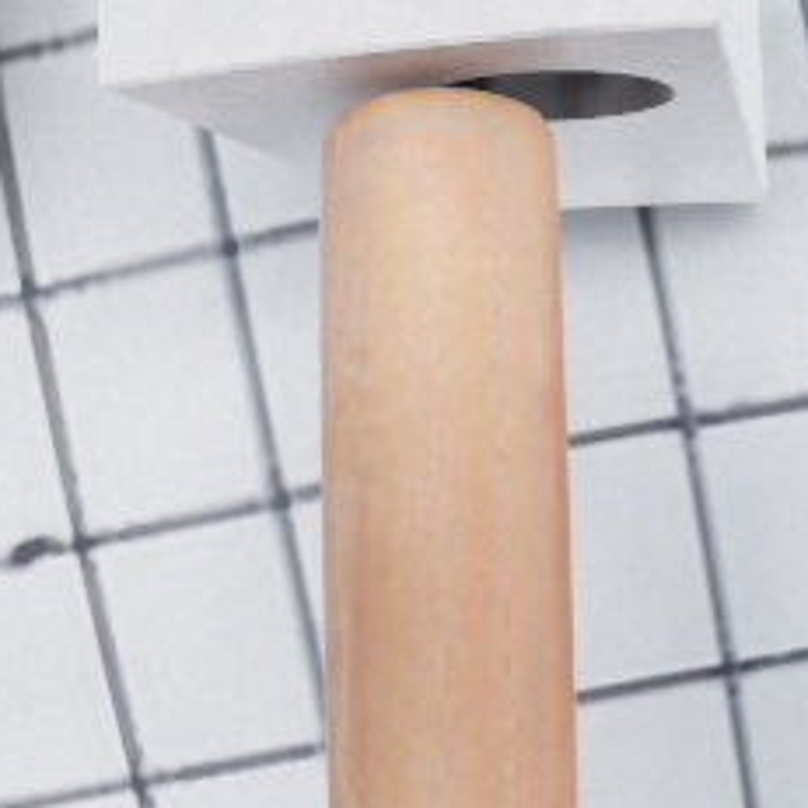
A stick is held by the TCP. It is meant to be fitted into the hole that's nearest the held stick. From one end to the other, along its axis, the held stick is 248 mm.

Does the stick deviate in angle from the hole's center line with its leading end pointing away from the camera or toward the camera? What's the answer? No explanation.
Away
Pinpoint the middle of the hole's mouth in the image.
(546, 98)
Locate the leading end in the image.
(435, 122)
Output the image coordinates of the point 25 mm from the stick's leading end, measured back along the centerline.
(439, 323)
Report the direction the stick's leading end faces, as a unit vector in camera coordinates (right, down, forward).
[-0.03, -1.00, -0.01]
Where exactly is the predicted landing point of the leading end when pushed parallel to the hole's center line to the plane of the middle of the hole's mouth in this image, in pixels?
(434, 97)
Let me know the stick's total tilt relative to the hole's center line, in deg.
13
